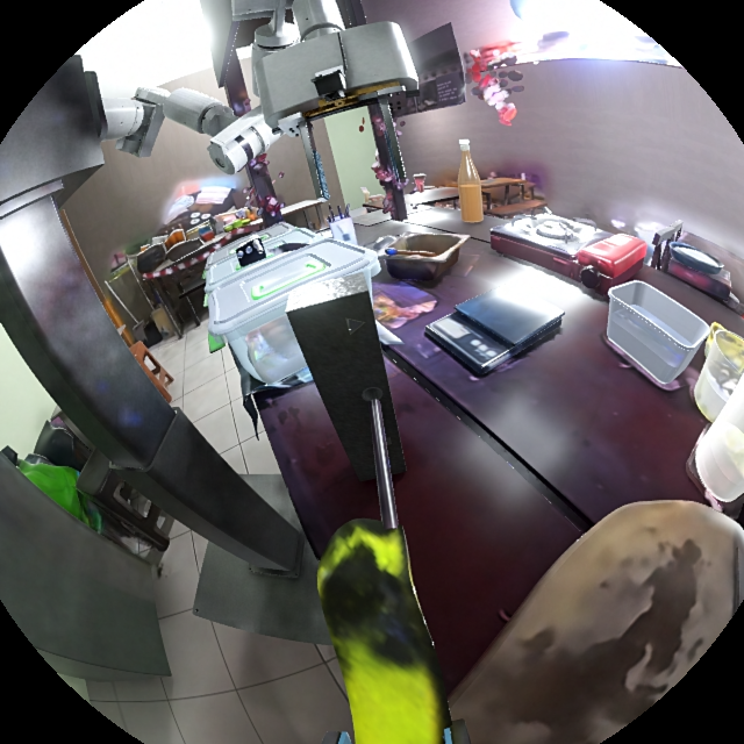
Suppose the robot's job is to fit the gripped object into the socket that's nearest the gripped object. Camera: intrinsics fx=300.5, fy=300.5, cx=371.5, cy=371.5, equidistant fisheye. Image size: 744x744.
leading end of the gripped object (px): (374, 403)
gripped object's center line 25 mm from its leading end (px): (379, 430)
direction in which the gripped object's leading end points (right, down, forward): [-0.11, -0.60, 0.79]
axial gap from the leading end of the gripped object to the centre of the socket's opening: 6.7 mm
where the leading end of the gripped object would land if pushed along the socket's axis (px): (373, 396)
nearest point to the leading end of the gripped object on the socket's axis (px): (373, 401)
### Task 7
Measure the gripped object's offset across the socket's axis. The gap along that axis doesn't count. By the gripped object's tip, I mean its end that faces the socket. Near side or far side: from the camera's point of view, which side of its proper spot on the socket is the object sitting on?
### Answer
Far side
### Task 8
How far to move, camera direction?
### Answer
2.0 mm toward the camera.
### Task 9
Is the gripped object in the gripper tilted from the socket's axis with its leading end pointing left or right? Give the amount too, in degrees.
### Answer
1.1° right
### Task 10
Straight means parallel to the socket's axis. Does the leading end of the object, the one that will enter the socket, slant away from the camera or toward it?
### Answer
away
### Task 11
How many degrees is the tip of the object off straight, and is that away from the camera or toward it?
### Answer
2.5°, away from the camera
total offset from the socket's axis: 2.1 mm
